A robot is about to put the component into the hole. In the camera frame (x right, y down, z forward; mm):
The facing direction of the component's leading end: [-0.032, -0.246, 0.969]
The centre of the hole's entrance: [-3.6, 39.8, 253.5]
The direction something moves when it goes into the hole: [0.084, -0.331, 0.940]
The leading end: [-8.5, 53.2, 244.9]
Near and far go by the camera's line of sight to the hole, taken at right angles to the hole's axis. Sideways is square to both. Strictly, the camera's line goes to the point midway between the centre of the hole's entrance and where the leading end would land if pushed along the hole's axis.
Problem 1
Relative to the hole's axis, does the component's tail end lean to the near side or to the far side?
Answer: near side
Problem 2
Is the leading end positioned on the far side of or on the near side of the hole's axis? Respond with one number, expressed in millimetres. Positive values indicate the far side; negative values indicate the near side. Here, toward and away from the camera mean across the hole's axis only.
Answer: 10.3
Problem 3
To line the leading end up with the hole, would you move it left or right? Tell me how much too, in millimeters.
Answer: right, 1.9 mm
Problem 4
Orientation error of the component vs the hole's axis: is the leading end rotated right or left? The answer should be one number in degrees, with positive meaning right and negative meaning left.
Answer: -6
